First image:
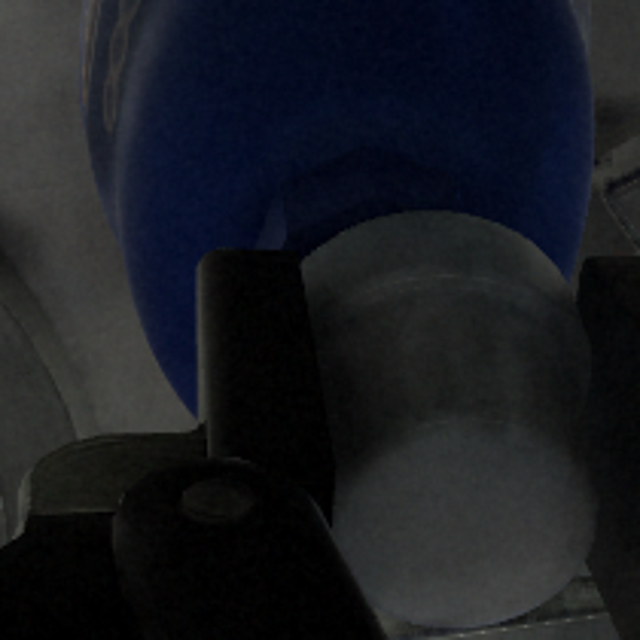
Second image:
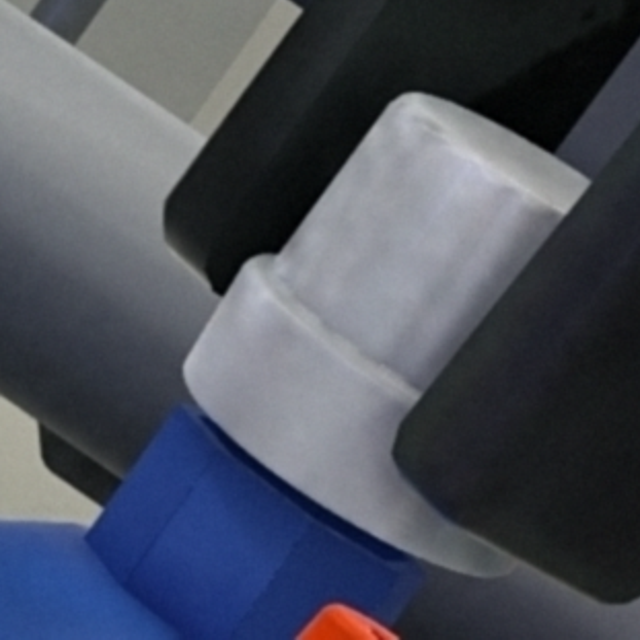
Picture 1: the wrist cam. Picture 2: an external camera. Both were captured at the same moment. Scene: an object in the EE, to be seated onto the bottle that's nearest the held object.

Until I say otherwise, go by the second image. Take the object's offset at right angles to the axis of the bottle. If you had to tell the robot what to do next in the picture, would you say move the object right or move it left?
I'd say move it left.
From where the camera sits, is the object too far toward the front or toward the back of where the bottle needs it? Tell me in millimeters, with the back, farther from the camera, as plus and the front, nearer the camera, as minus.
-3.1 mm
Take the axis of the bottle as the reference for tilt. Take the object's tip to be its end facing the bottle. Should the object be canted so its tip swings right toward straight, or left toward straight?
Left
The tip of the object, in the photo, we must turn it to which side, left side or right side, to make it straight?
left
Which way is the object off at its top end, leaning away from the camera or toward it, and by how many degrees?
Toward the camera, 6.9°
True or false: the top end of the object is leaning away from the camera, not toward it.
False
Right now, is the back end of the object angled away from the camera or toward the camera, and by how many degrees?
Toward the camera, 6.9 degrees
